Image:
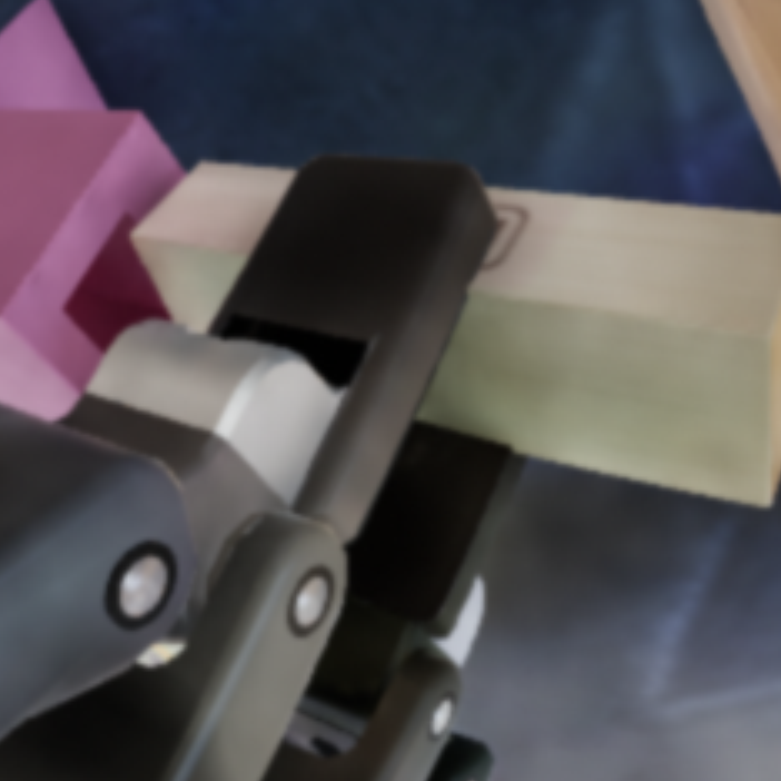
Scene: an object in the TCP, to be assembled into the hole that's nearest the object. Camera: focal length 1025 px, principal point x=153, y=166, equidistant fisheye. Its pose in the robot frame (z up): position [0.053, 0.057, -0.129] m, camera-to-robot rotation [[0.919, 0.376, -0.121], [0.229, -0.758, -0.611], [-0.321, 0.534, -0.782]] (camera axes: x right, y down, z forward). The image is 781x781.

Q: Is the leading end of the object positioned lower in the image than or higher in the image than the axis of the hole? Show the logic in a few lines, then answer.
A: Leading end at x=200, y=268, hole at x=143, y=314
Gap along the axis ≈ 6.0 mm
Pushed straight in, it lands at x=166, y=262
Its miss has a component of 55.4 px up in the image
Scale that way ≈ 7.42 px/mm
Offset = 55.4 / 7.42 = 7.5 mm
=> Higher
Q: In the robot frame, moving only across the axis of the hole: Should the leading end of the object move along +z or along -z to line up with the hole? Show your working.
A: Move down in the image ≈ 7.5 mm, along [0.21, -0.71, 0.67]
Move farther from the camera ≈ -2.6 mm, along [0.61, -0.44, -0.66]
z: 7.5 × 0.67 + -2.6 × -0.66 = 6.7 mm
=> +z
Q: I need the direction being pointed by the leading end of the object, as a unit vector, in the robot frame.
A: [-0.75, -0.55, -0.37]
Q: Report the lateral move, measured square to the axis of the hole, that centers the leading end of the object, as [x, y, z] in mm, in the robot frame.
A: [0.0, -4.2, 6.7]
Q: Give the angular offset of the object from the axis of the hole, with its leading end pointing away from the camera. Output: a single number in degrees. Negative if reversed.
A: +1
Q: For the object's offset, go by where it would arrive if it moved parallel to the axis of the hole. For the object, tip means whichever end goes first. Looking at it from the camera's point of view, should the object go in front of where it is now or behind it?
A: front
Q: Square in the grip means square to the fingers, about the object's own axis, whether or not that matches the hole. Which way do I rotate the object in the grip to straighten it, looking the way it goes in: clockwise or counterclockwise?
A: counterclockwise
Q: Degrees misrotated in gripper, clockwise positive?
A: +12°
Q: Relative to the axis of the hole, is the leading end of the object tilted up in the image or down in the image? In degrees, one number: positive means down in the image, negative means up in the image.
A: -1
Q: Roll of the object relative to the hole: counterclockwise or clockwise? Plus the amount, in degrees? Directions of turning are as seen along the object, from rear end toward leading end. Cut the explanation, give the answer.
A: Clockwise, 12°
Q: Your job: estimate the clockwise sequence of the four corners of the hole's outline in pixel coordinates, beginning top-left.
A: x=126, y=209, x=214, y=319, x=160, y=412, x=61, y=309
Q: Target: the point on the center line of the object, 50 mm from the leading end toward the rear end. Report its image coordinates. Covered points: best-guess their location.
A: x=552, y=330
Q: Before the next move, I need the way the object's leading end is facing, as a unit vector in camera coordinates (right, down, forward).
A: [-0.69, -0.07, 0.72]
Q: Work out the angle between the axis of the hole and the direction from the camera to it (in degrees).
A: 46°
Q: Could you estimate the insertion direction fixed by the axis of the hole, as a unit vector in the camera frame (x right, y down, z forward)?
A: [-0.72, -0.05, 0.70]
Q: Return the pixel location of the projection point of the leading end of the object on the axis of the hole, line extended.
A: x=176, y=321
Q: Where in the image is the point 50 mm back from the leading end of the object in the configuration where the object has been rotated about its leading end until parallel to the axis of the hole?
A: x=559, y=320
